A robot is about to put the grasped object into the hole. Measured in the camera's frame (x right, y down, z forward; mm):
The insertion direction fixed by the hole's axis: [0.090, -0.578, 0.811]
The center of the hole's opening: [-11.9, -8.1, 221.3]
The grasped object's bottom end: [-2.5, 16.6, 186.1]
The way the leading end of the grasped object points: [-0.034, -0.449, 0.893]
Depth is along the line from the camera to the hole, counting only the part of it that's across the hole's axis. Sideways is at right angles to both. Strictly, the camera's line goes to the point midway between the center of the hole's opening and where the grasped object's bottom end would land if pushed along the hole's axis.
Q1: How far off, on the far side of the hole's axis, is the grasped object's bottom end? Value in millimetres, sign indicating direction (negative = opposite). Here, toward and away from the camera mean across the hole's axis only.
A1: -3

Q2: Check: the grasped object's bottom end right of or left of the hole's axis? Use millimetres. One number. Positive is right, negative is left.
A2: 13

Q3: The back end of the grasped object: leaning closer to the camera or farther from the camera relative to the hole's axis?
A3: closer

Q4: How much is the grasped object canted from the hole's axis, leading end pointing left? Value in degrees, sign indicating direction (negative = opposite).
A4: 5
